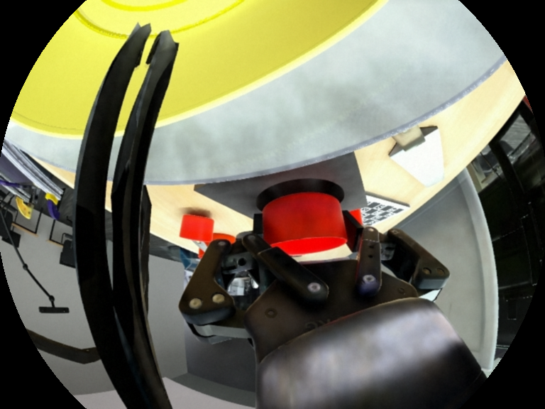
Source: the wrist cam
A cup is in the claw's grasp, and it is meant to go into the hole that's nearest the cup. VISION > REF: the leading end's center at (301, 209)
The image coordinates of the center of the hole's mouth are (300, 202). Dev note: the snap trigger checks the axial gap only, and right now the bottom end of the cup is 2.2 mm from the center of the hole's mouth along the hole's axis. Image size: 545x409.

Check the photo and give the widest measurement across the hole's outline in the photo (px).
89 px
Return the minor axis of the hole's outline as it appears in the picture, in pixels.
39 px
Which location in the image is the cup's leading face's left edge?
(263, 213)
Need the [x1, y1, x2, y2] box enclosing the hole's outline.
[255, 178, 344, 218]
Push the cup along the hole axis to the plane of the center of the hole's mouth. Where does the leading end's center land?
(300, 206)
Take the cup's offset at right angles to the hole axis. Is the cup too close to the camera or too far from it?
Too far
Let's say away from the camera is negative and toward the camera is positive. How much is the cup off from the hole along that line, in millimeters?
-9.7 mm
